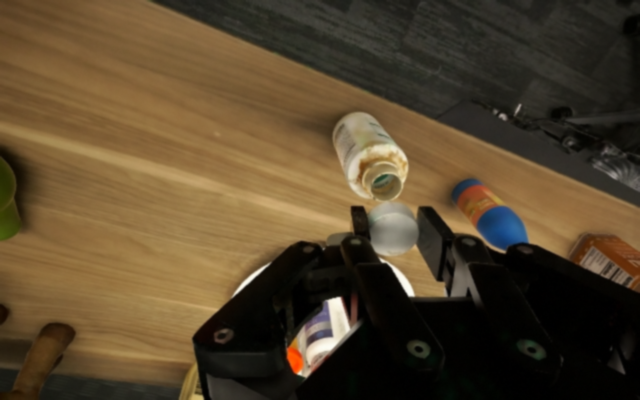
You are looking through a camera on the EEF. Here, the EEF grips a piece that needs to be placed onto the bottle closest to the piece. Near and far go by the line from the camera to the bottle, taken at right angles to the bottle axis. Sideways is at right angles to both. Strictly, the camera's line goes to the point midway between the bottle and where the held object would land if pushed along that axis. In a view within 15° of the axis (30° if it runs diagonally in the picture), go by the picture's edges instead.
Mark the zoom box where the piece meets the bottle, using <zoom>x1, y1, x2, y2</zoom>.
<zoom>330, 140, 460, 270</zoom>
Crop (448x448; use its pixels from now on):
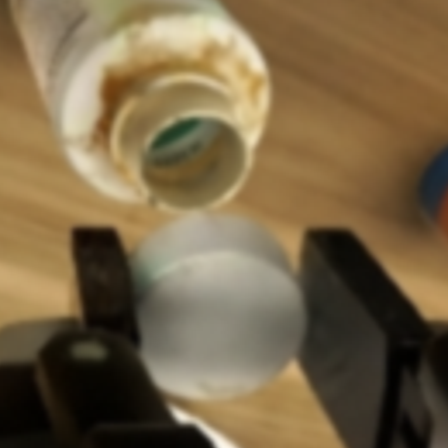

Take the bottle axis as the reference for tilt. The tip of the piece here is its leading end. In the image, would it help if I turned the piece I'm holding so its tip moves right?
No

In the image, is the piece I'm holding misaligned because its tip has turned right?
Yes

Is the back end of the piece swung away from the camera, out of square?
No

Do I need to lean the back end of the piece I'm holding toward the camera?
No.

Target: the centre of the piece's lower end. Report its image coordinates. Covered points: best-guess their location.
[203, 287]

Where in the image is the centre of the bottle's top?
[194, 164]

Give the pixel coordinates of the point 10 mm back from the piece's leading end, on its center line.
[215, 325]

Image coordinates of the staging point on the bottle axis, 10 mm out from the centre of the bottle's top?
[210, 192]

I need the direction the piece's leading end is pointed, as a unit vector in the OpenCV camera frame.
[0.01, -0.49, 0.87]

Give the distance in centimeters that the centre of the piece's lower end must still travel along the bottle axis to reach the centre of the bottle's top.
3.32 cm

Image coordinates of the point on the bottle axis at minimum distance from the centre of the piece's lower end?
[253, 270]

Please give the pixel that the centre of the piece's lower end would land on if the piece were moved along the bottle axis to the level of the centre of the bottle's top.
[151, 179]
